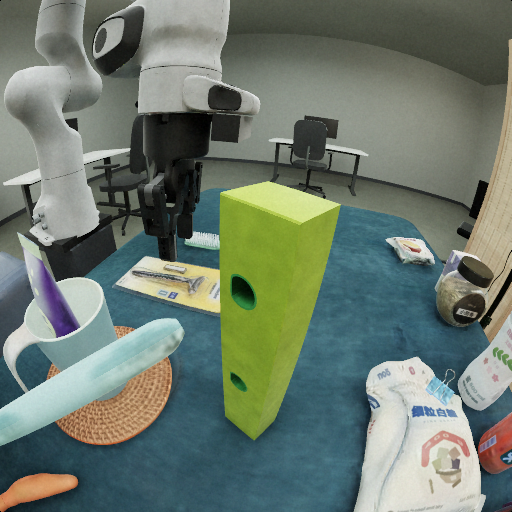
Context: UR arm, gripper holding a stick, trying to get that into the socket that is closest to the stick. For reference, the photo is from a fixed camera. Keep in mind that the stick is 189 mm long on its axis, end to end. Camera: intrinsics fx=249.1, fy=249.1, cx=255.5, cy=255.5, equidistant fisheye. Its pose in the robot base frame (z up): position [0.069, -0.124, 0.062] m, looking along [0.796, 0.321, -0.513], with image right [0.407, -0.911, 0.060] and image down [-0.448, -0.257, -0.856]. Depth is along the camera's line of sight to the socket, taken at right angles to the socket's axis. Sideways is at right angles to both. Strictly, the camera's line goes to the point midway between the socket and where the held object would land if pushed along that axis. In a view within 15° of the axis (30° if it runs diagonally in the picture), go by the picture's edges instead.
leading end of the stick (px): (180, 326)
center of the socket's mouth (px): (241, 292)
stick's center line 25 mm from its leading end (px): (125, 358)
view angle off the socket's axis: 56°
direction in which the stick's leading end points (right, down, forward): [0.74, -0.42, 0.52]
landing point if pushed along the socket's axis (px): (234, 293)

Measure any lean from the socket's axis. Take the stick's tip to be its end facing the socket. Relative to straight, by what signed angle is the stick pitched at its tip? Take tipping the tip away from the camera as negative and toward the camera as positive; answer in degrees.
+10°

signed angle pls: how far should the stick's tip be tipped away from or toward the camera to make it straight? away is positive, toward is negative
+10°

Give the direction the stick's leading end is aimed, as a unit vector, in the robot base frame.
[0.91, -0.40, 0.14]

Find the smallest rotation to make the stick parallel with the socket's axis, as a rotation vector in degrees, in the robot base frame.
[2, 8, 7]

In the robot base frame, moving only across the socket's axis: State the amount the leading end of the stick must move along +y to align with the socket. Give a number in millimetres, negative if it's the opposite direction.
-3.8

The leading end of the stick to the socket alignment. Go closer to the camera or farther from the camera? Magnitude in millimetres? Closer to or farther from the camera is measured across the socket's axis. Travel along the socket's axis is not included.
4.6 mm closer
